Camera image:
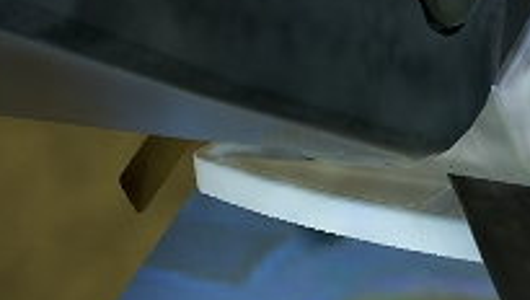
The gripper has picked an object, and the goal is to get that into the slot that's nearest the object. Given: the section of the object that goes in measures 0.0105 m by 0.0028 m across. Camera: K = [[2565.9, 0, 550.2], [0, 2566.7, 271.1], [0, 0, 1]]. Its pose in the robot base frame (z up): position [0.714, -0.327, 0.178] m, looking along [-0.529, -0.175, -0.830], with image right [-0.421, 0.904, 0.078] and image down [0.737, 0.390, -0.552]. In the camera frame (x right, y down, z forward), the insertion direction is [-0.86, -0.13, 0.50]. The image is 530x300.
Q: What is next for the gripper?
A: Turn the object 25° counterclockwise, as seen from its back end. Move the object 1.5 mm up in the image and 1.1 mm closer to the camera. Then guide it straight in.
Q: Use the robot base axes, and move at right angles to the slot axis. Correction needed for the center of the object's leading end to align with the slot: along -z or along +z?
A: +z
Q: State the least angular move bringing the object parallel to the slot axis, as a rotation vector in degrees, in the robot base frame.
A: [0, 0, 0]
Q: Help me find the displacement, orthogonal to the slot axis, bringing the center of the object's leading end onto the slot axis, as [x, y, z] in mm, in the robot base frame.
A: [-0.5, -0.7, 1.6]
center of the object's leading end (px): (201, 165)
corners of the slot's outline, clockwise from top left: (199, 63), (220, 101), (139, 217), (116, 179)
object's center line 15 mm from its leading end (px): (376, 189)
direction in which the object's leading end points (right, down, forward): [-0.85, -0.13, 0.51]
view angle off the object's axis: 52°
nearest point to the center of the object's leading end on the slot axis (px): (194, 142)
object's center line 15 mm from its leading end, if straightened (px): (376, 189)
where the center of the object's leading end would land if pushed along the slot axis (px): (176, 161)
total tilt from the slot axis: 0°
